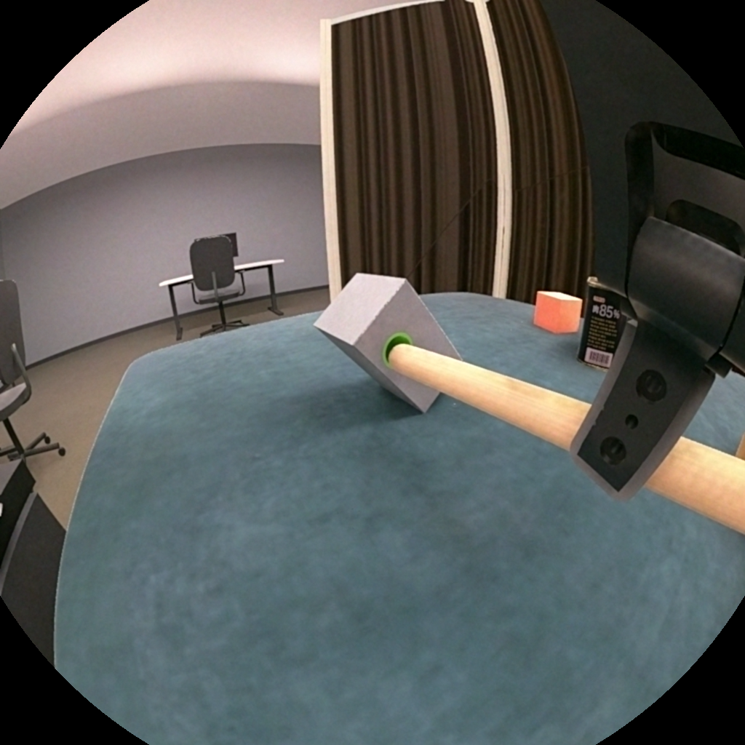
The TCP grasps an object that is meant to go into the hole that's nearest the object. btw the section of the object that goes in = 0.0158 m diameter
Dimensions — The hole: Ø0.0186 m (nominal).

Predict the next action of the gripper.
Swing the object's rear end 3° toward the bottom of the picture and 10° to the far side, pivoting on its leading end. Shift the object 2.8 mm toward the top of the picture and 4.3 mm to the far side. Then guide it straight in.
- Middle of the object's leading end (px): [398, 356]
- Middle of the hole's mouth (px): [398, 351]
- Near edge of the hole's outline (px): [387, 346]
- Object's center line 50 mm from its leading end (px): [459, 378]
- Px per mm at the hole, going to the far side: 1.3
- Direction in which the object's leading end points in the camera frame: [-0.43, -0.22, 0.87]
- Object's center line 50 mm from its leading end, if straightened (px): [468, 390]
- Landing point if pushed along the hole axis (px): [391, 353]
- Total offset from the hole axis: 5.1 mm
